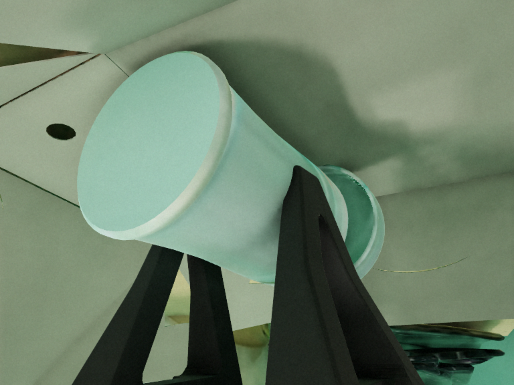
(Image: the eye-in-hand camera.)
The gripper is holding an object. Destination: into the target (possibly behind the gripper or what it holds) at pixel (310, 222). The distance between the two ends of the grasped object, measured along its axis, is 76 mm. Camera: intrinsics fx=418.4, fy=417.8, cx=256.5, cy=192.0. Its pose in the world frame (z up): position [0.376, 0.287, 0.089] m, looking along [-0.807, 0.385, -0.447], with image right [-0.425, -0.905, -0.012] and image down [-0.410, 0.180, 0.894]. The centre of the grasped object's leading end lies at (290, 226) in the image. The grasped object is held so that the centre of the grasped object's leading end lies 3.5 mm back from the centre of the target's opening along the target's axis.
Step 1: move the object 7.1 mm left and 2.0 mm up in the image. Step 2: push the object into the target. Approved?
Not yet. That move goes the wrong way. Swing the object's back end 8° right, pivoting on its leading end. Move the object 7.1 mm right and 2.0 mm up in the image. Then push it straight in.

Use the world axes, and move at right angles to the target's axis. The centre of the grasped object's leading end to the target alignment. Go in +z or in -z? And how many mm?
-z, 2.1 mm

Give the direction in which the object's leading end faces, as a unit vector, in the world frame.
[-0.99, -0.13, -0.04]

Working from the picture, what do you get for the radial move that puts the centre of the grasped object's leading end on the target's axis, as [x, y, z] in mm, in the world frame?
[0.0, -7.1, -2.1]

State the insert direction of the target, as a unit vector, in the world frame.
[-1.00, 0.00, 0.00]

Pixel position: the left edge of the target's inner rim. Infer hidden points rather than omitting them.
(254, 231)

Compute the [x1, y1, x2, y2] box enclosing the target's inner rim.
[254, 167, 373, 283]

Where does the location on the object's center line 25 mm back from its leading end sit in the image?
(254, 205)

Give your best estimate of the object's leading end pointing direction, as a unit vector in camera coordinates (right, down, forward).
[0.54, 0.35, 0.77]

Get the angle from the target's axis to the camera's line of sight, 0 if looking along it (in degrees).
28°

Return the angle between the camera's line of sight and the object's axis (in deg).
34°

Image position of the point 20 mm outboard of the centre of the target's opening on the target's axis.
(292, 201)

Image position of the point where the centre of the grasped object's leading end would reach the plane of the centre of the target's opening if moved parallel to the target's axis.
(293, 229)
